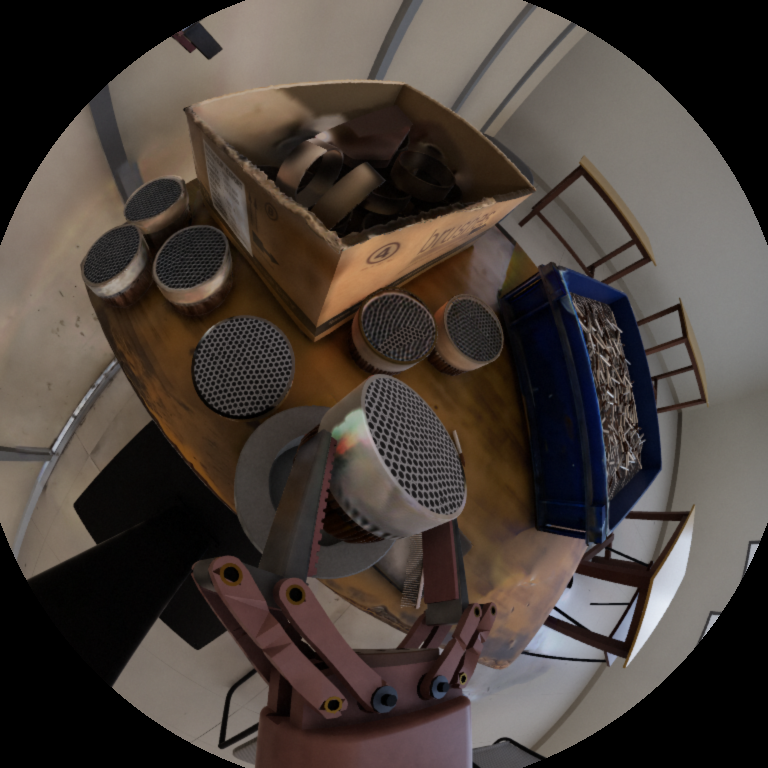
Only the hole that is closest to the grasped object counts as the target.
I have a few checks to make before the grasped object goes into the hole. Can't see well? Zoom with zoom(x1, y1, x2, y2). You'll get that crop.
zoom(210, 400, 430, 620)
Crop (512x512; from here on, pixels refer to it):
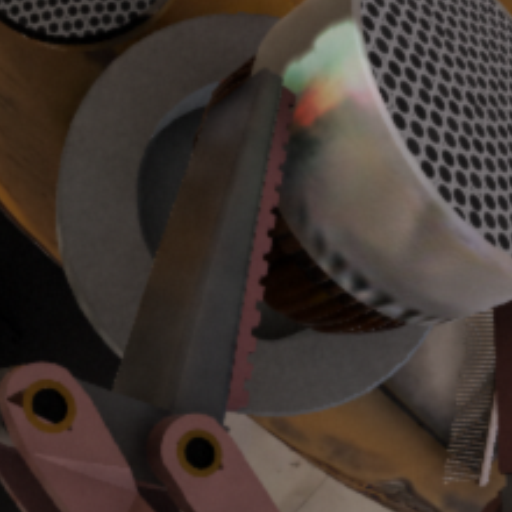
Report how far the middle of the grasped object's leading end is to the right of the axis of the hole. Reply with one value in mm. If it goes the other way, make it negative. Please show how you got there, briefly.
Leading end at (317, 195), hole at (275, 202)
Gap along the axis ≈ 28.4 mm
Pushed straight in, it lands at (280, 216)
Its miss has a component of 5.9 px to the right
Scale that way ≈ 3.26 px/mm
Offset = 5.9 / 3.26 = 1.8 mm
Answer: 1.8
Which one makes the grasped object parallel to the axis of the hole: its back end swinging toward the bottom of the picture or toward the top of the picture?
Down
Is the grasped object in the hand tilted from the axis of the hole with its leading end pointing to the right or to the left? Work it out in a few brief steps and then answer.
Leading end at (317, 195)
50 mm back along its center line: (467, 108)
If it were straight, that would be at (415, 137)
The difference has a component of 64.6 px to the right
At about 4.23 px/mm, that's 64.6 / 4.23 = 15.3 mm
Its back end leans asin(15.3 / 50) = 18° that way, so its leading end points to the left
Answer: Left
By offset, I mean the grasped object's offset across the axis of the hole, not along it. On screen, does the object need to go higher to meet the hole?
Yes
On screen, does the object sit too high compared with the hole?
No
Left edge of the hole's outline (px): (137, 174)
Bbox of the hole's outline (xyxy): [136, 76, 397, 340]
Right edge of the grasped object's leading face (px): (416, 229)
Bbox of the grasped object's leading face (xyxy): [191, 71, 417, 336]
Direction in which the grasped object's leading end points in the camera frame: [-0.72, 0.56, 0.41]
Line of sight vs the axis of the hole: 23°
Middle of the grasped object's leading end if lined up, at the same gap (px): (311, 179)
